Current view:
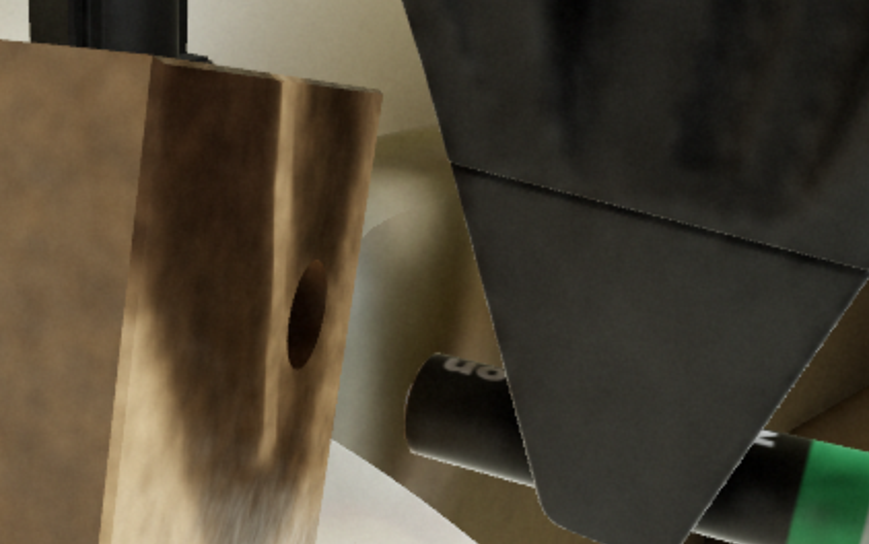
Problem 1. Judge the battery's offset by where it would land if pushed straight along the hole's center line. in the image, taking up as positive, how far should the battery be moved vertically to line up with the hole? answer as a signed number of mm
+6 mm
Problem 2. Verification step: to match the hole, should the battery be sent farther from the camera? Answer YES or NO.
NO
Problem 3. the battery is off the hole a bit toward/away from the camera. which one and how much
away, 6 mm
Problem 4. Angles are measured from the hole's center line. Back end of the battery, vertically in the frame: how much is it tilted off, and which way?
2°, down
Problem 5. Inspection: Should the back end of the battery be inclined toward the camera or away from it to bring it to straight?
The back end should be inclined 6° away from the camera.
